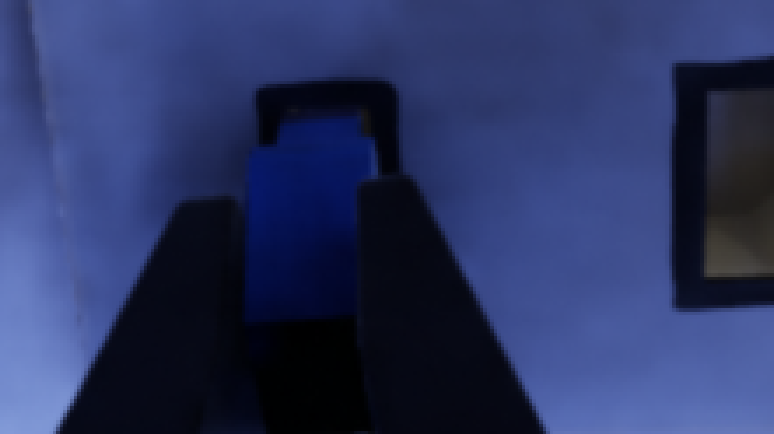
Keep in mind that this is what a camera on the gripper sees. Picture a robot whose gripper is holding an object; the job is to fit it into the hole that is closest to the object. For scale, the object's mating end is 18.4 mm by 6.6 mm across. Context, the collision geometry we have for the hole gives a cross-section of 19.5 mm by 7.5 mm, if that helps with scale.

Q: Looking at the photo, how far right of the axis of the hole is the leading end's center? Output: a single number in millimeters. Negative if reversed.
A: 0
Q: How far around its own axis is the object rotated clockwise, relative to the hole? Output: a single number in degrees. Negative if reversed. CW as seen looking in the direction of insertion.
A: -3
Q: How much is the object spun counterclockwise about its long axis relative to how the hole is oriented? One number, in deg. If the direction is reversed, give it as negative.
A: 3
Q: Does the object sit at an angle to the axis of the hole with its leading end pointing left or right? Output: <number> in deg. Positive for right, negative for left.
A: 0
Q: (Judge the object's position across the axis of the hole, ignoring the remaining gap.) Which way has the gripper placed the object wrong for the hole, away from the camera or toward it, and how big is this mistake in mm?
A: Toward the camera, 2 mm.
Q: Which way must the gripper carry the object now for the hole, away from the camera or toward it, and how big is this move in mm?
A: Away from the camera, 2 mm.
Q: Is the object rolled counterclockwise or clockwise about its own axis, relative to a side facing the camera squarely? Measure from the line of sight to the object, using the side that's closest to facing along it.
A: counterclockwise
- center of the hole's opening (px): (334, 208)
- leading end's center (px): (335, 206)
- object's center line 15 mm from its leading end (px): (326, 298)
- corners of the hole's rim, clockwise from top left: (282, 109), (369, 105), (383, 301), (301, 304)
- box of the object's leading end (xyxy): [281, 104, 386, 303]
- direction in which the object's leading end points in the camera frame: [0.07, -0.33, 0.94]
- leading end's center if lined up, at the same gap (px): (332, 225)
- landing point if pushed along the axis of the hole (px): (336, 189)
